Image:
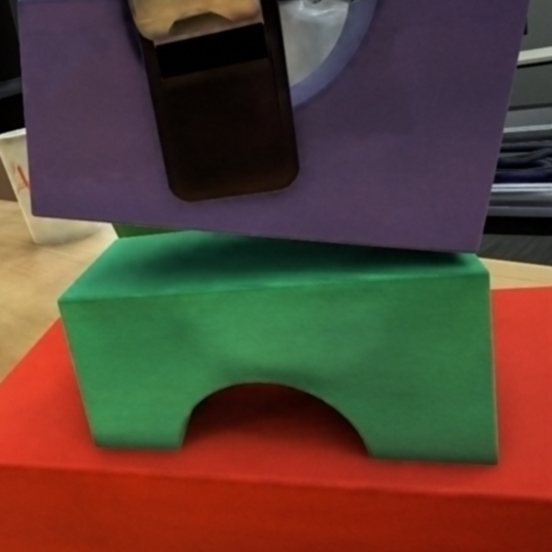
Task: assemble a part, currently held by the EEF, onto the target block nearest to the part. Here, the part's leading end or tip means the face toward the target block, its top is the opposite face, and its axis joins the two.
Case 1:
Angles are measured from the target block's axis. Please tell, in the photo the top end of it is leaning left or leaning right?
right
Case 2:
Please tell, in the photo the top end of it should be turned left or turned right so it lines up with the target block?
left
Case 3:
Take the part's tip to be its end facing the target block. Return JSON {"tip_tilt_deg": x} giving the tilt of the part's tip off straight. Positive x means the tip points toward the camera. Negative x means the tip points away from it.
{"tip_tilt_deg": -2}
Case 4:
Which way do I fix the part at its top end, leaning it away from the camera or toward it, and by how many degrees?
Away from the camera, 2°
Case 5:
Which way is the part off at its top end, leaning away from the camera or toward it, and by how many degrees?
Toward the camera, 2°
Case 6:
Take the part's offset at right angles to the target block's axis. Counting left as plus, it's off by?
1.5 mm
